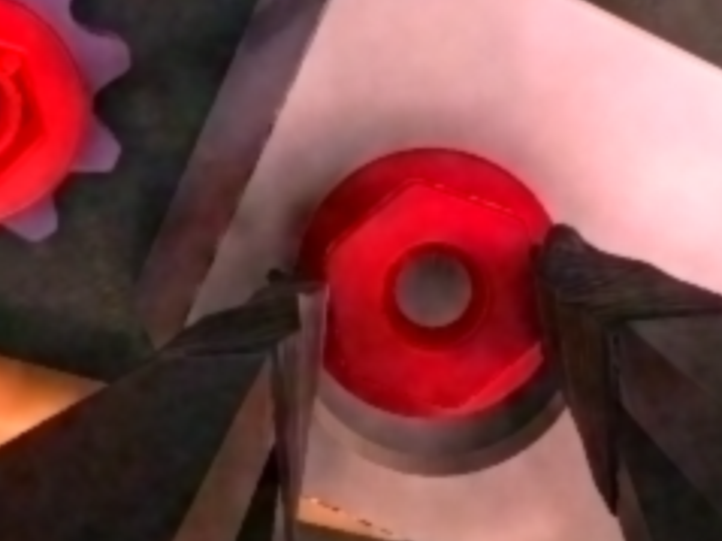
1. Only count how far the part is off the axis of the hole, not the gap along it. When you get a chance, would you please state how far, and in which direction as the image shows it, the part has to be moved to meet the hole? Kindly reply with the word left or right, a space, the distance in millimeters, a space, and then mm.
right 1.2 mm

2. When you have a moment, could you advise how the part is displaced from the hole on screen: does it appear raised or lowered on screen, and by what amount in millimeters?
Raised, 7.1 mm

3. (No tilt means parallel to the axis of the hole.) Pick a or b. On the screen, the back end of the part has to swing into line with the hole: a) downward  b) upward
a

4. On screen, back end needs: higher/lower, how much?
Lower, 6.0°

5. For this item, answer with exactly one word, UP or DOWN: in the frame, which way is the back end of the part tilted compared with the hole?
UP
